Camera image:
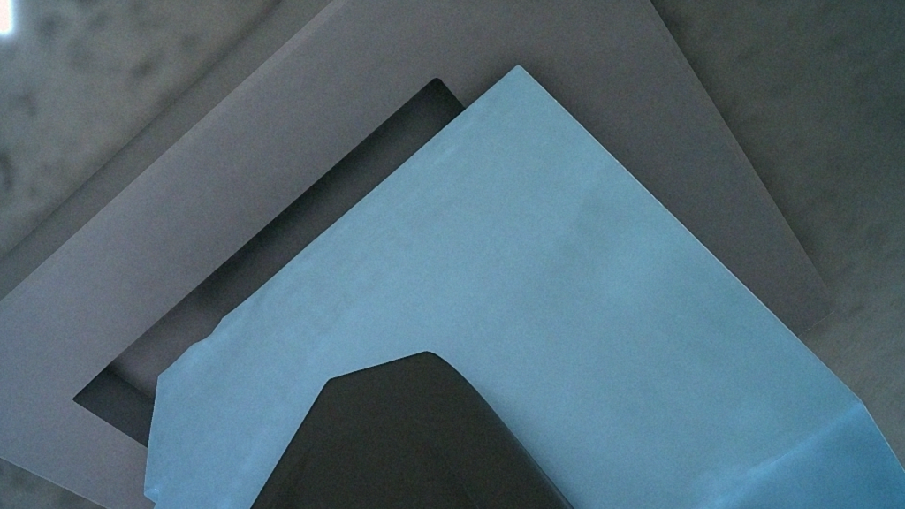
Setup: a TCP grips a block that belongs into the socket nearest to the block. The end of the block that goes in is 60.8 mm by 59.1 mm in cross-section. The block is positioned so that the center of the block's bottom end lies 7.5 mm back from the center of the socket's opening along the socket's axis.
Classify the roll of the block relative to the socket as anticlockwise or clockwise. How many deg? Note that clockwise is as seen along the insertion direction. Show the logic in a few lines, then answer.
Across its leading end, its midline runs from (313, 497) to (652, 237)
Matched to the socket, that would run from (315, 499) to (651, 235)
So it's rolled about 1° clockwise
=> 1 deg clockwise

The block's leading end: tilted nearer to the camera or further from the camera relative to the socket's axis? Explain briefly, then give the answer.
Leading end at (476, 373)
10 mm back along its center line: (492, 420)
If it were straight, that would be at (497, 426)
The difference has a component of 6.4 px nearer to the camera
At about 5.44 px/mm, that's 6.4 / 5.44 = 1.2 mm
Its back end leans asin(1.2 / 10) = 7° that way, so its leading end points further from the camera
=> Further

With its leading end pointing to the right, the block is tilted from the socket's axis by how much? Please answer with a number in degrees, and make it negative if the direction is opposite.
2

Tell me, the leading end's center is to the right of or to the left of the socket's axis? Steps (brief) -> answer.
Leading end at (476, 373), socket at (404, 378)
Gap along the axis ≈ 7.5 mm
Pushed straight in, it lands at (462, 338)
Its miss has a component of 67.2 px to the right
Scale that way ≈ 7.0 px/mm
Offset = 67.2 / 7.0 = 9.6 mm
=> Right

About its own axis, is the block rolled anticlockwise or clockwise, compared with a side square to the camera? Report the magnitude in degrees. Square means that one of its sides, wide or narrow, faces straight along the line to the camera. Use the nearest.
22 deg anticlockwise

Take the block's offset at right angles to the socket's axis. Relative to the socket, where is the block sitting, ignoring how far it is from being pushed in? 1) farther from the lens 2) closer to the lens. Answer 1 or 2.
2

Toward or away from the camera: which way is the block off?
Toward the camera
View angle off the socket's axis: 44 deg
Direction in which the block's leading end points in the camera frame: [-0.19, -0.46, 0.87]
